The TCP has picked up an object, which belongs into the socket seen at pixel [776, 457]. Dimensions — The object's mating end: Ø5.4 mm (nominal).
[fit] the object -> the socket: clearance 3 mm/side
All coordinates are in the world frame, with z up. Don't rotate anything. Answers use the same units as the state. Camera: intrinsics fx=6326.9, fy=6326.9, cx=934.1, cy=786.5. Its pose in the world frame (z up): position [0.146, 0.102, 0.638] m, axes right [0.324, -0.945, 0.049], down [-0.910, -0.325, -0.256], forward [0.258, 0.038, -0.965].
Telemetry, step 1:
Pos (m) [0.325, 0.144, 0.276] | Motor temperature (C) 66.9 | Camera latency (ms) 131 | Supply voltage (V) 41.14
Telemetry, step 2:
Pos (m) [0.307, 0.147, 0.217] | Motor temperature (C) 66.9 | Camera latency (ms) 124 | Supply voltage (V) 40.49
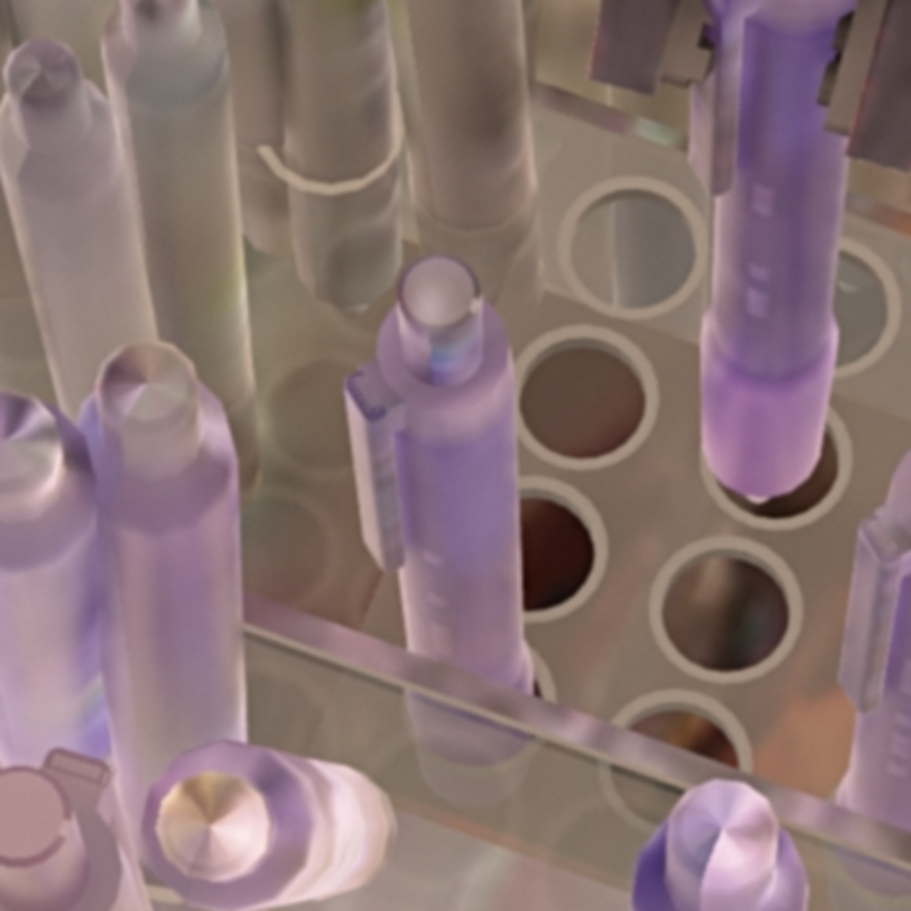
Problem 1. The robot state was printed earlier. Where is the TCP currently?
[0.307, 0.147, 0.217]

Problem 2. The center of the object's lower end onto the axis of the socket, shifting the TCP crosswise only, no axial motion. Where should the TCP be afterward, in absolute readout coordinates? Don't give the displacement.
[0.312, 0.147, 0.217]
